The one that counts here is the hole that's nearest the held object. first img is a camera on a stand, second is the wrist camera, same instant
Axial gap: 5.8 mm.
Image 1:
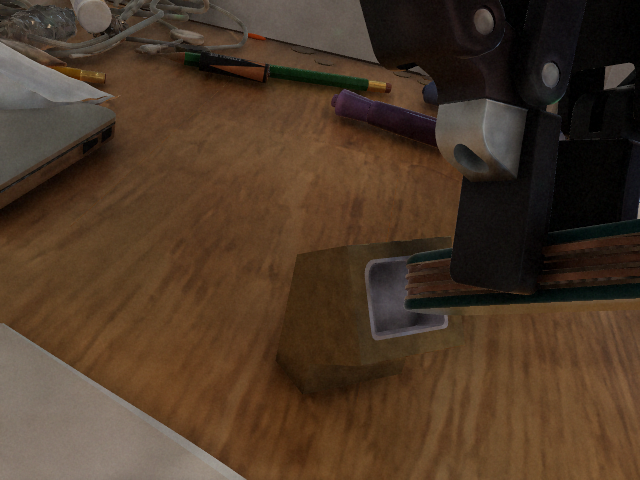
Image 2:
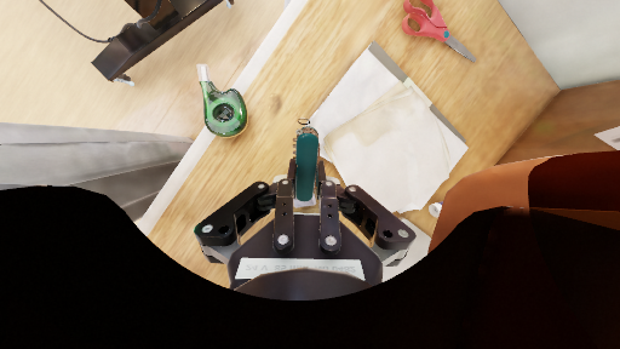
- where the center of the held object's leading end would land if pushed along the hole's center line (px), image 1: (406, 287)
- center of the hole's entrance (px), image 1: (407, 295)
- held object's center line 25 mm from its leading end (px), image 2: (304, 183)
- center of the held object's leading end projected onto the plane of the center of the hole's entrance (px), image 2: (304, 200)
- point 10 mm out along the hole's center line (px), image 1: (430, 293)
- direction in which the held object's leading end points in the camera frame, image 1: [-0.50, 0.11, 0.86]
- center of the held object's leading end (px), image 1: (419, 286)
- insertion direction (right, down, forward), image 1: [-0.53, 0.11, 0.84]
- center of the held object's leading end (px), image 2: (304, 197)
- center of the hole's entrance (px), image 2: (303, 199)
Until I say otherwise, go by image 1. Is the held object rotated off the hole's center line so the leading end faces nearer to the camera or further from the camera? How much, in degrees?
1.5° further
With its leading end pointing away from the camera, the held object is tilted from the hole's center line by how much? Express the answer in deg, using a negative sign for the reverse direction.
1.5
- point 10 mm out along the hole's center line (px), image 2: (303, 194)
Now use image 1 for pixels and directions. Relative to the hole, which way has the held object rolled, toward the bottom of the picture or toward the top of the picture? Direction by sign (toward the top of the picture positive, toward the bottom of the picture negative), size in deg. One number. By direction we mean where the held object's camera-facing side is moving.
12.3
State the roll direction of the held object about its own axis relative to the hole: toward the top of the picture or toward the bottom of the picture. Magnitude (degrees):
12.3° up
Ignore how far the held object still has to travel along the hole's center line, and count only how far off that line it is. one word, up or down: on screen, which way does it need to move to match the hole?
down
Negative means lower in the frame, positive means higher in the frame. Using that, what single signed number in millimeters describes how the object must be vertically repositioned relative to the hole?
-2 mm
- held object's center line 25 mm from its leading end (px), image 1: (481, 281)
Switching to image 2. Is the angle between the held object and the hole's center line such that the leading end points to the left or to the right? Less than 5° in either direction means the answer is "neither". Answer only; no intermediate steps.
neither
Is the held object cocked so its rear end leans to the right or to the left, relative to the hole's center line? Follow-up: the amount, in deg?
1.5° right
